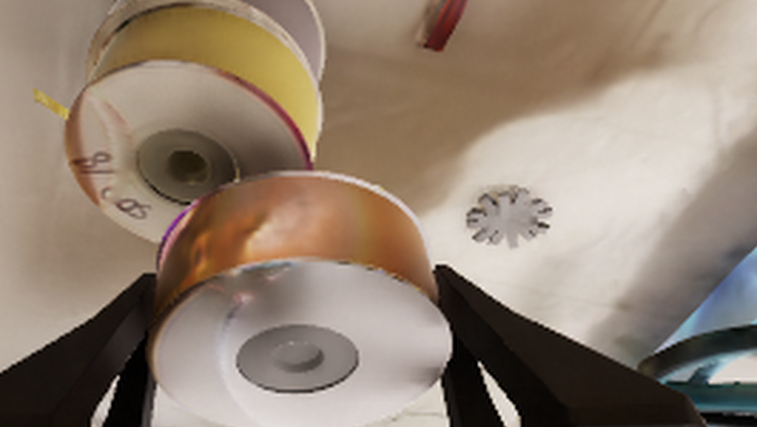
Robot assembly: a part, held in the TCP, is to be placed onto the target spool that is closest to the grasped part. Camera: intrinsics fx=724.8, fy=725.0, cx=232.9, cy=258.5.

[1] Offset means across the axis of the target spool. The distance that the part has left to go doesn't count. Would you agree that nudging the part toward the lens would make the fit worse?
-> No
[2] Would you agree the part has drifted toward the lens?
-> No
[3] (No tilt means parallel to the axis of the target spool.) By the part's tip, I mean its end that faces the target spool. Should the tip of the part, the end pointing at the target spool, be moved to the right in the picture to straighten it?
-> Yes
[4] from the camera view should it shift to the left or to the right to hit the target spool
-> to the left
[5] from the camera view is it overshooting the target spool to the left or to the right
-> to the right
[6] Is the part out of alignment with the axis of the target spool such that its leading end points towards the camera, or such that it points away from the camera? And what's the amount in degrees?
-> 3 deg away
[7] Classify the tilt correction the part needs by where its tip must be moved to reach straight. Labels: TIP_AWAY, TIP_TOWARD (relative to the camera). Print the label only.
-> TIP_TOWARD
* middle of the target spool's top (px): (187, 169)
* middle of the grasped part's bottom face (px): (292, 273)
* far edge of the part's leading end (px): (267, 350)
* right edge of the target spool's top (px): (310, 198)
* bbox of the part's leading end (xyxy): [156, 170, 431, 351]
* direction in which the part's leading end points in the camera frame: [0.01, -0.74, 0.67]
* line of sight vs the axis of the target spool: 45 deg
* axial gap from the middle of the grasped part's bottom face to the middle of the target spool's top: 25.6 mm
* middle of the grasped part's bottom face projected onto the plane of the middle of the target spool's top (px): (303, 201)
